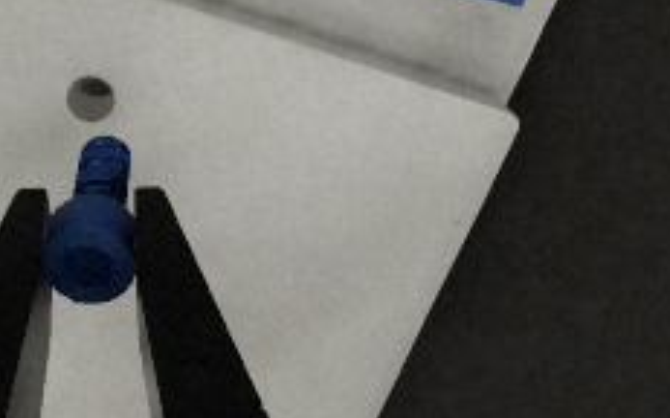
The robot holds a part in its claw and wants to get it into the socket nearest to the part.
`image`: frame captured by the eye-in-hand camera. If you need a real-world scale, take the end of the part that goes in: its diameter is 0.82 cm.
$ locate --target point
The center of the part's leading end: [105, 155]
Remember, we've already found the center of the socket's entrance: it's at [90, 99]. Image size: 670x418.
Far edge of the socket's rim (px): [85, 121]
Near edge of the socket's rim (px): [95, 77]
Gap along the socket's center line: 24.0 mm
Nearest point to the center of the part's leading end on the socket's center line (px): [77, 149]
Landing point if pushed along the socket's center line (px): [115, 104]
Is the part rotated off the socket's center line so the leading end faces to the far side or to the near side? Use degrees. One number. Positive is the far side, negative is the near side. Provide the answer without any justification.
-7
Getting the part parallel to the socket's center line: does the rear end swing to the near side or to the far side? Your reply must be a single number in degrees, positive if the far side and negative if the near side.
-7
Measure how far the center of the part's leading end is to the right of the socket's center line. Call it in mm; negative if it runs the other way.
4.7
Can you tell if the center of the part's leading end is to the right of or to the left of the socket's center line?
Right
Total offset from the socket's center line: 4.7 mm
